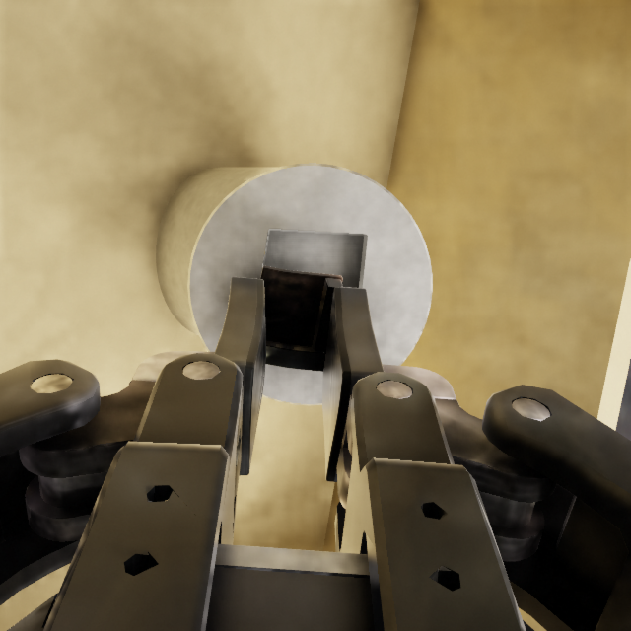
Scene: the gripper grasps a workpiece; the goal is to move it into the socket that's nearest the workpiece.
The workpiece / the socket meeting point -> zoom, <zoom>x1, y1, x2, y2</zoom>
<zoom>200, 210, 480, 490</zoom>
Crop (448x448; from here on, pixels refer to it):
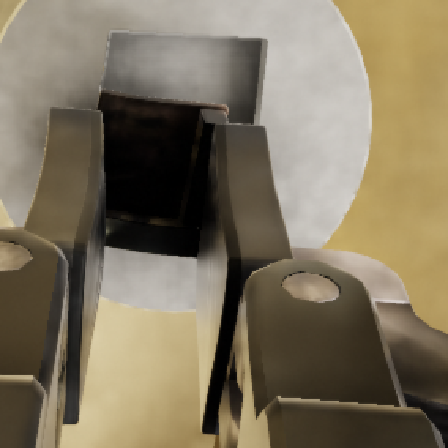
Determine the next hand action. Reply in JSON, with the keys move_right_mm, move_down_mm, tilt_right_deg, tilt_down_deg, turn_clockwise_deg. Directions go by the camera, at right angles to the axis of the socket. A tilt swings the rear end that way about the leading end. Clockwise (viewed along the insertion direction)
{"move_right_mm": 4.0, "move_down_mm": -4.7, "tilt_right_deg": 0, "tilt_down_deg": -12, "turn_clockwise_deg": -5}
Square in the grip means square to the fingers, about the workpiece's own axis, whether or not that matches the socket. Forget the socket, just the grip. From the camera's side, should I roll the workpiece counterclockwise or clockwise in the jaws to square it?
counterclockwise
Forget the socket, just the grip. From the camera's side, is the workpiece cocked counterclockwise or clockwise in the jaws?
clockwise
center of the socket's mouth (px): (177, 126)
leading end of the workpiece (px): (149, 166)
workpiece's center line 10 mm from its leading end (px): (150, 197)
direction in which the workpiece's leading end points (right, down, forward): [-0.05, -0.40, 0.92]
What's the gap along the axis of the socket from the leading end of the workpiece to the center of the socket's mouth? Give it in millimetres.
Unclear when looking along the axis: about 0 to 12 mm. A side view would help.
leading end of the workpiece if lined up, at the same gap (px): (178, 131)
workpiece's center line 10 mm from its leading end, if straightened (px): (150, 181)
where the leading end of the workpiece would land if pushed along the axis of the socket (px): (148, 160)
